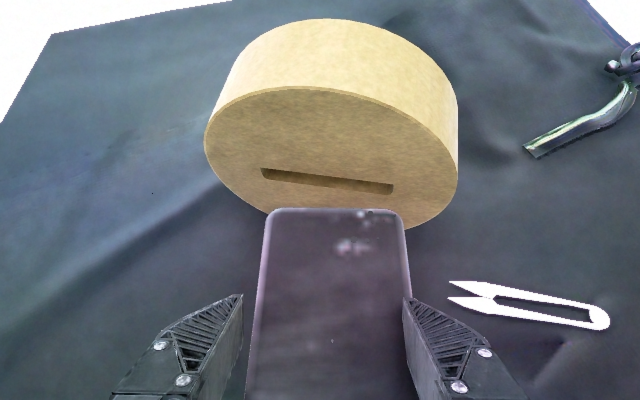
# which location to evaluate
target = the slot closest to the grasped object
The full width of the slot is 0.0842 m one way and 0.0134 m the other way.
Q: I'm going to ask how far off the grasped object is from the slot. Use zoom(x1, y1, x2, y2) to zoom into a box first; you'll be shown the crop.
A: zoom(160, 100, 460, 400)
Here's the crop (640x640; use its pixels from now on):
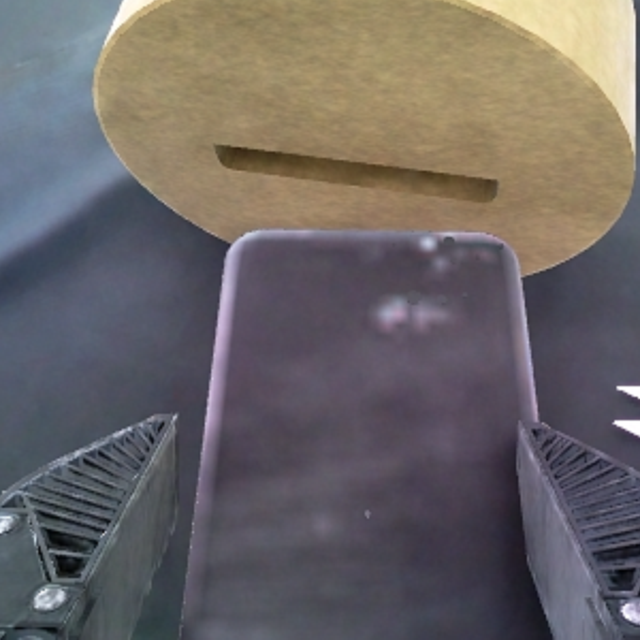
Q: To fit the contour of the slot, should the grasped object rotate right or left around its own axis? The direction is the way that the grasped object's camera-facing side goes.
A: left
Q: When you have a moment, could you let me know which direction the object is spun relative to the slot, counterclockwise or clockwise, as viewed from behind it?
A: Clockwise
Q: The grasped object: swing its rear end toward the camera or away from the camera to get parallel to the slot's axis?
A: away
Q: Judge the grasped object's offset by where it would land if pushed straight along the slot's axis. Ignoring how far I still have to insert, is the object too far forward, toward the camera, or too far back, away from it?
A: It's too far forward.
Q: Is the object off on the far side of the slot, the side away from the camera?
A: No
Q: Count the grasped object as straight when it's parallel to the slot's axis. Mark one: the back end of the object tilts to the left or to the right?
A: right
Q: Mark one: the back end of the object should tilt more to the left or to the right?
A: left
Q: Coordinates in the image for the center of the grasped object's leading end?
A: [371, 236]
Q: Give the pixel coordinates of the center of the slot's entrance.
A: [353, 174]
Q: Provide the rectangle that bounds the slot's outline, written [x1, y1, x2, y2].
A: [212, 143, 500, 204]
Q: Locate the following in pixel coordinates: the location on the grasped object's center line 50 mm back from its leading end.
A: [371, 411]
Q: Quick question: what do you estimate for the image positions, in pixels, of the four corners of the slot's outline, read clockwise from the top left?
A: [212, 143], [500, 180], [494, 204], [220, 168]
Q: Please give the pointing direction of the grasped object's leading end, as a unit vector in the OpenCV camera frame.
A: [0.02, -0.83, 0.56]
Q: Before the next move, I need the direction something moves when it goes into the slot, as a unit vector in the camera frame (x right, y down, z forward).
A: [0.19, -0.86, 0.48]
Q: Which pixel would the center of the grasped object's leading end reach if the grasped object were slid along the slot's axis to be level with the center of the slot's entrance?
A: [383, 174]
